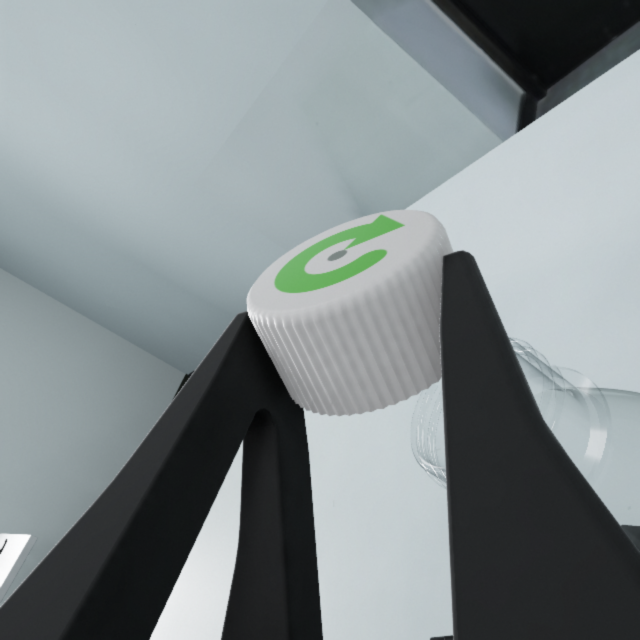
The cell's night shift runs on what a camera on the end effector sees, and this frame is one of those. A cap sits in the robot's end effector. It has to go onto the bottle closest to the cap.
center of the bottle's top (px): x=463, y=401
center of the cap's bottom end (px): x=378, y=348
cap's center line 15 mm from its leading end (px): x=342, y=267
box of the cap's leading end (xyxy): [288, 294, 478, 416]
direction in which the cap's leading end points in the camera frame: [0.40, 0.82, 0.41]
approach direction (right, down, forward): [0.78, 0.52, 0.33]
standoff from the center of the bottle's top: 20.6 mm
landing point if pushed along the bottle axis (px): x=469, y=410

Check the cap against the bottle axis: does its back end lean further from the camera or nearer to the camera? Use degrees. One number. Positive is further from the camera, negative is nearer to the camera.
-8

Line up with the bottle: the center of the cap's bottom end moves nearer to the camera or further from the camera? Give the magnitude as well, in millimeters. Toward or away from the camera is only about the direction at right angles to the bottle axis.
further, 3.0 mm

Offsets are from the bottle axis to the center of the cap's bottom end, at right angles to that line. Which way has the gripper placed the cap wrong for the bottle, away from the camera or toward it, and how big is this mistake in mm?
Toward the camera, 3.0 mm.
